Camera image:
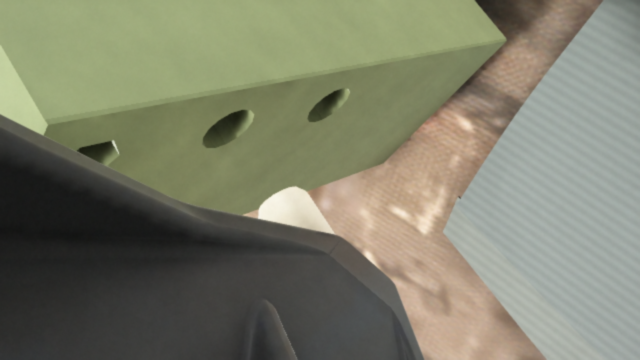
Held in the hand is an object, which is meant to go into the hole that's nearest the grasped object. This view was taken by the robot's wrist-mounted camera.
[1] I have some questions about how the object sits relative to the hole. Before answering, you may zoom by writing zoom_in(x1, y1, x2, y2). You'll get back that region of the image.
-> zoom_in(140, 60, 350, 270)
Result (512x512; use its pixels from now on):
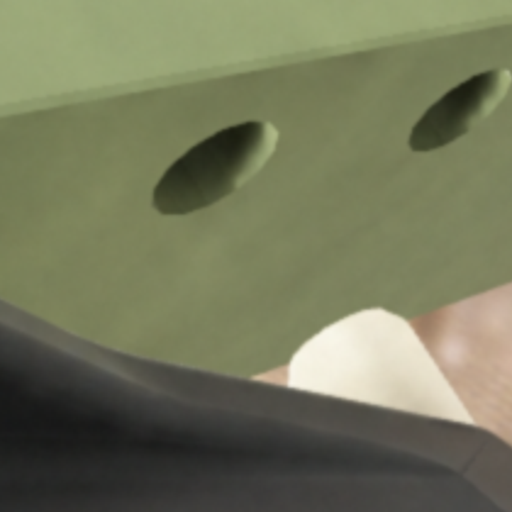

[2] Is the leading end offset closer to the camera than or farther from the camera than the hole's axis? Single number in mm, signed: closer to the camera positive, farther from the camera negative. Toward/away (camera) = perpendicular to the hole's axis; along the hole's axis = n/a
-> 1.7

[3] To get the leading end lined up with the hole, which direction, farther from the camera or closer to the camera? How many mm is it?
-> Farther, 1.7 mm

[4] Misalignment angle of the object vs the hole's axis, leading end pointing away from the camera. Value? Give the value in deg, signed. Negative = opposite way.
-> -2

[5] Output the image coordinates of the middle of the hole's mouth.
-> (215, 169)

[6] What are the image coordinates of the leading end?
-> (332, 334)

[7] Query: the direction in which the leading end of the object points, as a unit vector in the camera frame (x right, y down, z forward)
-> [-0.54, -0.81, 0.22]

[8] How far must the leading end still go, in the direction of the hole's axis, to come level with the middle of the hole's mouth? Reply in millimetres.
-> 13.5 mm

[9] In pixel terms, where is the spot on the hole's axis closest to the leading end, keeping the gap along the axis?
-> (332, 343)

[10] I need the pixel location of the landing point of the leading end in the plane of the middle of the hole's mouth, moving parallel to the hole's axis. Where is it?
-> (214, 157)

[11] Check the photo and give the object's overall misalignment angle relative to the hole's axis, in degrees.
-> 2°
